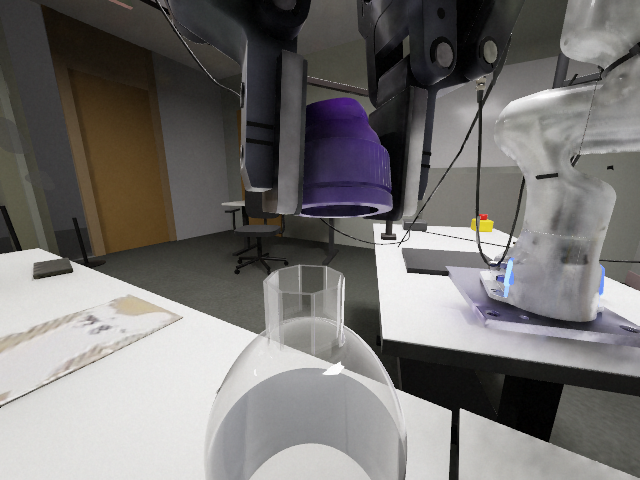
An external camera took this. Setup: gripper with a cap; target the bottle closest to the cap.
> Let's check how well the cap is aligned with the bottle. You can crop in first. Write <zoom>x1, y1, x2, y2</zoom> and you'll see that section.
<zoom>160, 90, 440, 370</zoom>
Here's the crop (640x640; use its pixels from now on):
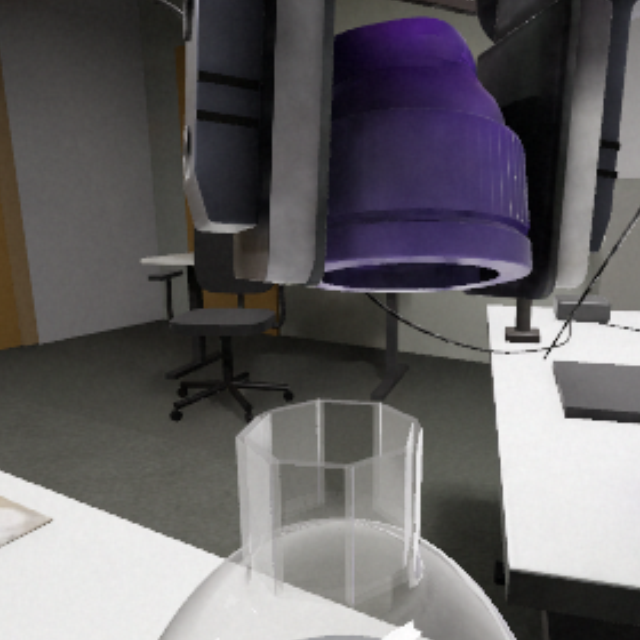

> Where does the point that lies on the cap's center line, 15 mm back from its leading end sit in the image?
(405, 168)

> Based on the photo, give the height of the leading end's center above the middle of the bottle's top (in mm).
22

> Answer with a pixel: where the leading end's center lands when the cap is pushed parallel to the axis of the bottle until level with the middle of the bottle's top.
(403, 429)

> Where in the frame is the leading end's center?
(407, 279)

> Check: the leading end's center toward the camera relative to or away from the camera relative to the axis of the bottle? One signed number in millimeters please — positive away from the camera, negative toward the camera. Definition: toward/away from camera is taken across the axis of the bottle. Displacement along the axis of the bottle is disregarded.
0

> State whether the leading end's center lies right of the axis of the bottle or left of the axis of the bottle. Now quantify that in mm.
10 mm right

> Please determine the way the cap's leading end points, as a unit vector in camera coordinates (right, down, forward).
[0.01, 1.00, -0.03]

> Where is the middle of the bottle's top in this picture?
(330, 428)

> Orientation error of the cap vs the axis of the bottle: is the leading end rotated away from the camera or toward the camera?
Toward

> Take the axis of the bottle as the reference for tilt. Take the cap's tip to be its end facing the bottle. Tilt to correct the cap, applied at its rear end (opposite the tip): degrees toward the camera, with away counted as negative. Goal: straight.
15°

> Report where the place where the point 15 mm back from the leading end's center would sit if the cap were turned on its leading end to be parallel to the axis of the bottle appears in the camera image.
(409, 162)
